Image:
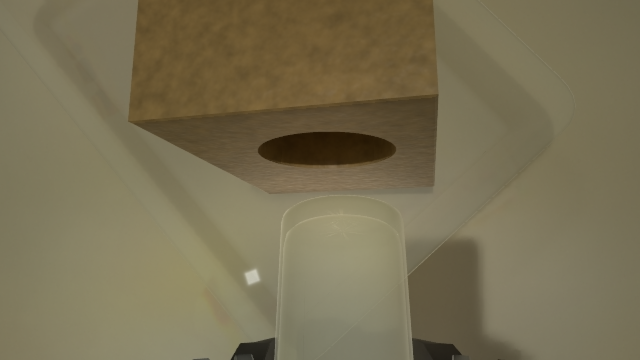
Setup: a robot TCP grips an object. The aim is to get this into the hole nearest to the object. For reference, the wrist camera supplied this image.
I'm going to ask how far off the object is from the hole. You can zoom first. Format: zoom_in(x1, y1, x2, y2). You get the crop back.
zoom_in(220, 30, 550, 360)
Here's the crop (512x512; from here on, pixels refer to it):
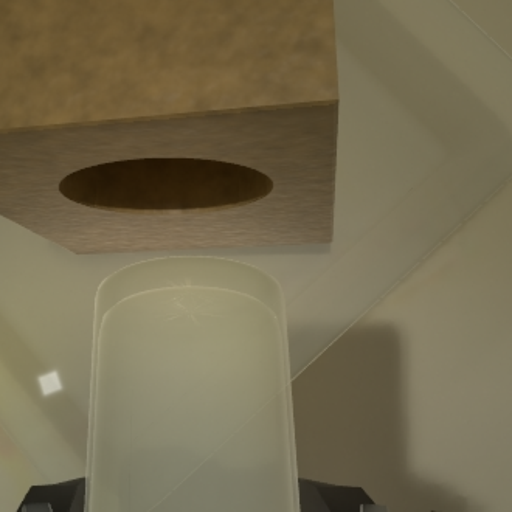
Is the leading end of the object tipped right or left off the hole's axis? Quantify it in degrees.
0°
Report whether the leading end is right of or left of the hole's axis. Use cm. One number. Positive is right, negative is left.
+0.72
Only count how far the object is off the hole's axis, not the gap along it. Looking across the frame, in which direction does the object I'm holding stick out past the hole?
To the right.
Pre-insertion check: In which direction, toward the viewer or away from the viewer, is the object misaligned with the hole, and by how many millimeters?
Away from the viewer, 22.7 mm
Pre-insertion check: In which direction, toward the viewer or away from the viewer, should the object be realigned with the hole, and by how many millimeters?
Toward the viewer, 22.7 mm
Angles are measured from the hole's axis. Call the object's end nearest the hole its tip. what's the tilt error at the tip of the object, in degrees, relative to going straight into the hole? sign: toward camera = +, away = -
-14°
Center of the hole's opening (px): (165, 190)
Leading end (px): (189, 289)
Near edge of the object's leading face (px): (190, 252)
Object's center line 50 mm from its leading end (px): (190, 443)
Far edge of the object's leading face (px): (188, 319)
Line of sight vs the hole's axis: 75°
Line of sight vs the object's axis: 68°
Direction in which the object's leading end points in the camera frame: [0.01, -0.90, 0.44]
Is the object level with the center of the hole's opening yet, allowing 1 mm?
No
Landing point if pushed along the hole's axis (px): (188, 207)
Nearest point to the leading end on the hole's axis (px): (166, 280)
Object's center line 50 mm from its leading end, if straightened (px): (191, 445)
